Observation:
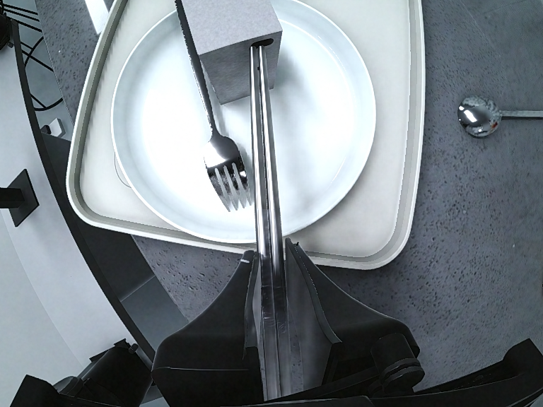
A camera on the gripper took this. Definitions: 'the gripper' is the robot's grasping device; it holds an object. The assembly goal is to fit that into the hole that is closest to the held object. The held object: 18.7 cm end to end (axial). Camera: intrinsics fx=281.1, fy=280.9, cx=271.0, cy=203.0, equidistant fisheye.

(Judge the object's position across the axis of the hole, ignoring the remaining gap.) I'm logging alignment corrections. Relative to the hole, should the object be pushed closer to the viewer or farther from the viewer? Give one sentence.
It should be pushed farther from the viewer.
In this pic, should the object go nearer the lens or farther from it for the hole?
Farther
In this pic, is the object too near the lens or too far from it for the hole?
Too near
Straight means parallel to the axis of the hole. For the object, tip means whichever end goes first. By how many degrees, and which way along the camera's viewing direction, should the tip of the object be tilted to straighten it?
2° toward the camera
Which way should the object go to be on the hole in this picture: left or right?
right
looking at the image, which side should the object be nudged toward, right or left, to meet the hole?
right
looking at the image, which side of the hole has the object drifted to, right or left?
left
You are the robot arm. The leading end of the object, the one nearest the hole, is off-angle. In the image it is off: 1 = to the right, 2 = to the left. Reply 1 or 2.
1
